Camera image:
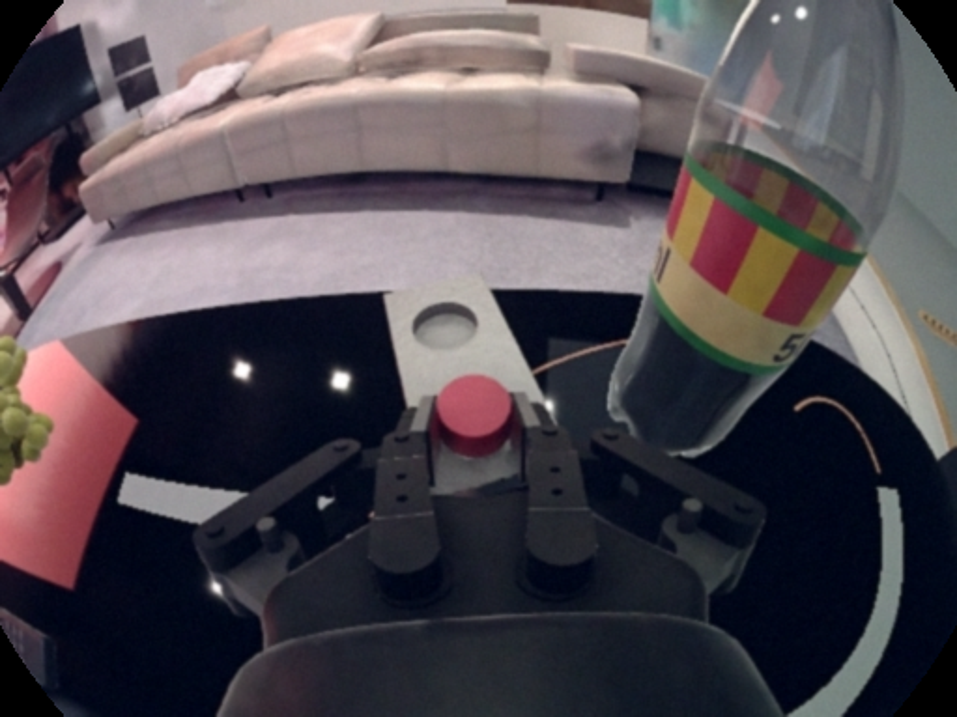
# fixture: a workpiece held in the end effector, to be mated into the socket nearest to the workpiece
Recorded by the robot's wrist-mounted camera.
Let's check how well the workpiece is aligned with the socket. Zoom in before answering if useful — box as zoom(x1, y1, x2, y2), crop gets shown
zoom(370, 350, 560, 540)
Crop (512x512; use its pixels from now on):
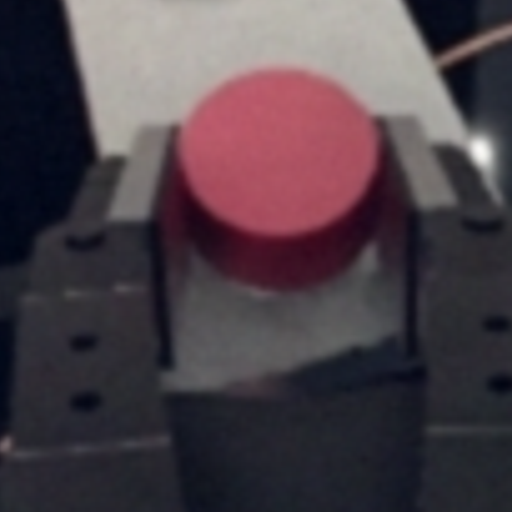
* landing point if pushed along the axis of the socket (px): [283, 233]
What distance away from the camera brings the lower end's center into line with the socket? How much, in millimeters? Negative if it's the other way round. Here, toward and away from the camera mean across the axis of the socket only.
5.9
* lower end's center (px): [281, 201]
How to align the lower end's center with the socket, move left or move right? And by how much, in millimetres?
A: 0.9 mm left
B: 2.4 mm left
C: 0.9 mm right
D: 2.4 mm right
D
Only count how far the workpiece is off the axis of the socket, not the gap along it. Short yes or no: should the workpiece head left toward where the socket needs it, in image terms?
No
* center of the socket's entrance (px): [296, 201]
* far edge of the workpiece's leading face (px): [277, 117]
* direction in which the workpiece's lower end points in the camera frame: [0.01, 0.61, 0.79]
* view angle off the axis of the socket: 29 degrees
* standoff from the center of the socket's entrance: 10.9 mm
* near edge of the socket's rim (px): [301, 301]
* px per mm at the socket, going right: 6.1
